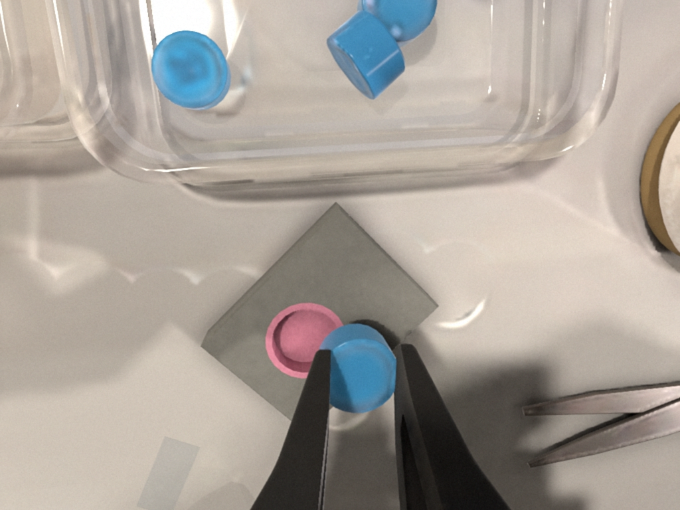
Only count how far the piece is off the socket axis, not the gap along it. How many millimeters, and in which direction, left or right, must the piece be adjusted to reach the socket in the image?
12 mm, left
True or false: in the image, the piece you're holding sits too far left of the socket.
False
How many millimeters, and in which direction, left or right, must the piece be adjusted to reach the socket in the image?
12 mm, left
